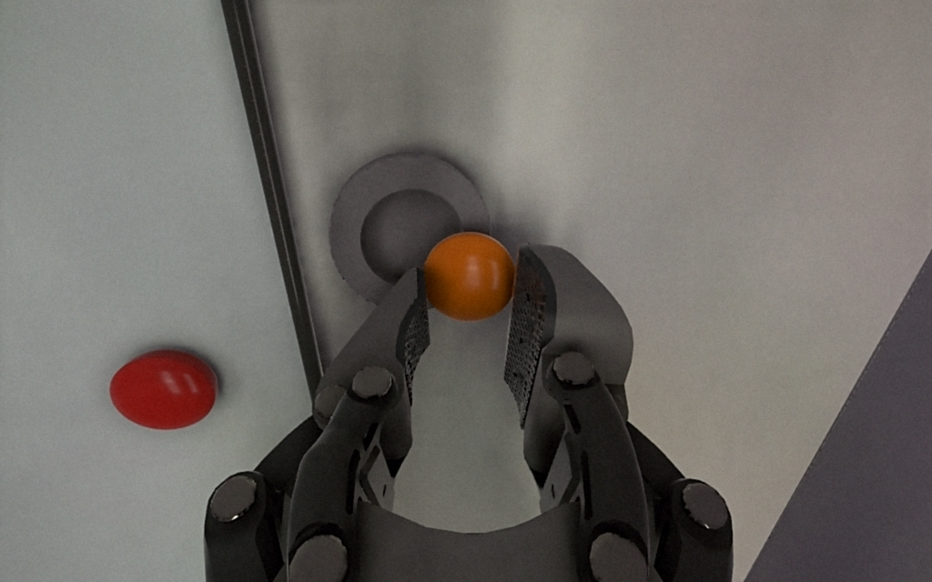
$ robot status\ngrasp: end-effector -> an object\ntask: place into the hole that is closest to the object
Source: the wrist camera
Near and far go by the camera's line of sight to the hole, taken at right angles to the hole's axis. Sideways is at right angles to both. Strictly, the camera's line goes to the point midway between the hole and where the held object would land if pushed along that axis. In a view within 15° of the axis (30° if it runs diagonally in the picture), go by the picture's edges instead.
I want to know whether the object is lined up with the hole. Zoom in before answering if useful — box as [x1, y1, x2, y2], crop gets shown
[270, 90, 630, 450]
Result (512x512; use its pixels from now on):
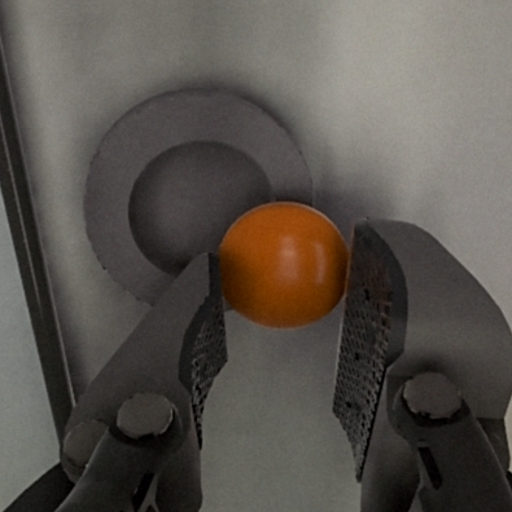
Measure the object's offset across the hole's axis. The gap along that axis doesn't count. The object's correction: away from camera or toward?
Toward the camera.
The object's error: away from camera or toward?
Away from the camera.
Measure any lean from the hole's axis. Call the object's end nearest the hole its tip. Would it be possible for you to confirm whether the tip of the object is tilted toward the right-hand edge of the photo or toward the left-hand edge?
It is tilted toward the right-hand edge.
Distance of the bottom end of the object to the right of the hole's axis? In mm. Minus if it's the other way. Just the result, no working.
12
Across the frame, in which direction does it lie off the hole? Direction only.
right
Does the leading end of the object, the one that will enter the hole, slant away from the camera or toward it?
away
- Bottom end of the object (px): (283, 260)
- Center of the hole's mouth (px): (204, 214)
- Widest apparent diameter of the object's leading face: 125 px
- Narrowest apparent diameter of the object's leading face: 115 px
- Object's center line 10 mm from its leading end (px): (283, 277)
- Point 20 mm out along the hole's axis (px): (214, 246)
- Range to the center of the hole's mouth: 13.3 cm
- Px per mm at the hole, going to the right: 4.3
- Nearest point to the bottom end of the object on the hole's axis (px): (207, 223)
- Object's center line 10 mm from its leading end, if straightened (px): (293, 277)
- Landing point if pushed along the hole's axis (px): (277, 250)
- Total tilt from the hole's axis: 13°
